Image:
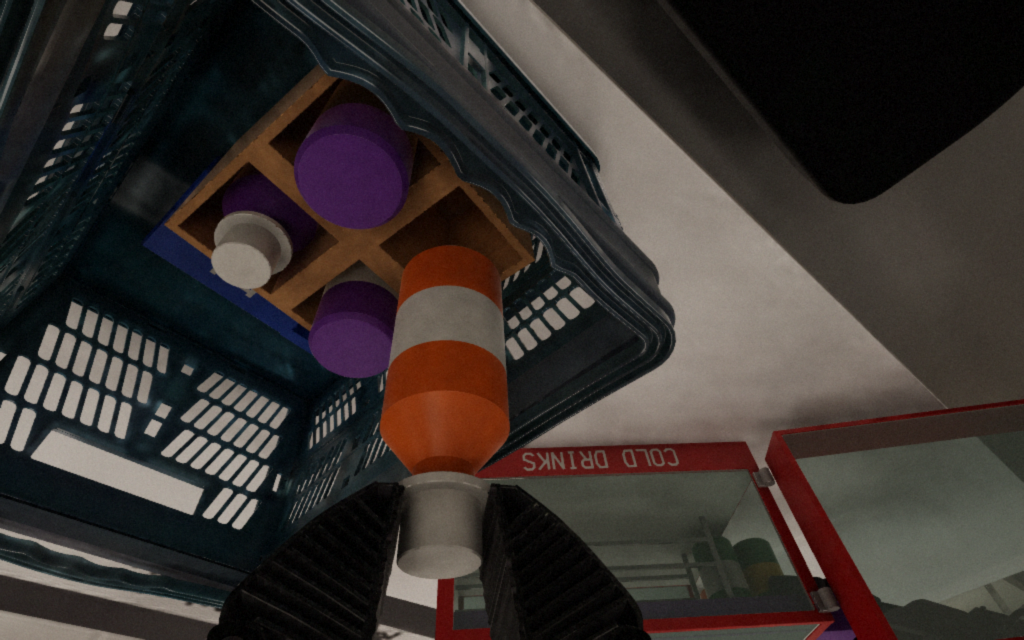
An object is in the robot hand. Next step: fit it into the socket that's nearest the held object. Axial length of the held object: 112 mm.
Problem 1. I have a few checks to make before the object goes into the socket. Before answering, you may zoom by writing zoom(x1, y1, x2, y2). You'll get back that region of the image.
zoom(180, 60, 750, 630)
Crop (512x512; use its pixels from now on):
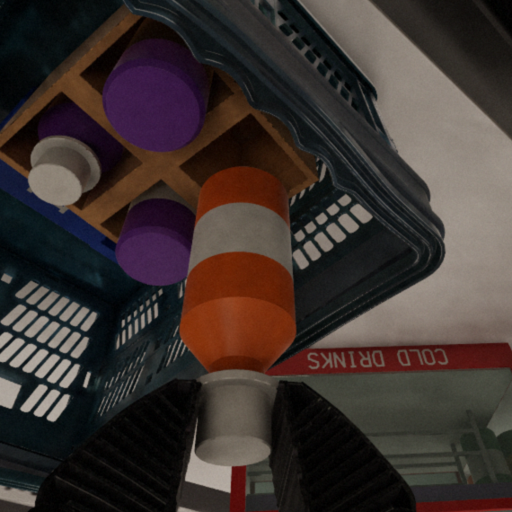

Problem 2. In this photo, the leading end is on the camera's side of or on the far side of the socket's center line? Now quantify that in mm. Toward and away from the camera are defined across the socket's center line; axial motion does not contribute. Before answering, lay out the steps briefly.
Leading end at [244, 198], socket at [244, 172]
Gap along the axis ≈ 27.4 mm
Pushed straight in, it lands at [245, 166]
Its miss has a component of 5.9 px towards the camera
Scale that way ≈ 1.71 px/mm
Offset = 5.9 / 1.71 = 3.5 mm
=> 3.5 mm to the camera's side

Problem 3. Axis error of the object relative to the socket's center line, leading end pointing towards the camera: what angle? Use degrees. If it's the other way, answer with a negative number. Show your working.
If it were straight, the object would be seen about 35° from end-on
It's seen about 40° from end-on
Its back end leans 40 - 35 = 5° away from the camera, so its leading end points towards the camera
=> 5
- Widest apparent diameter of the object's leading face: 84 px
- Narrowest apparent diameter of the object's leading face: 64 px
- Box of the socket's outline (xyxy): [178, 112, 308, 223]
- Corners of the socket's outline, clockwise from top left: [178, 165], [251, 112], [308, 179], [239, 223]
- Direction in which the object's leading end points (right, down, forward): [-0.05, -0.70, 0.71]
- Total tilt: 5 degrees
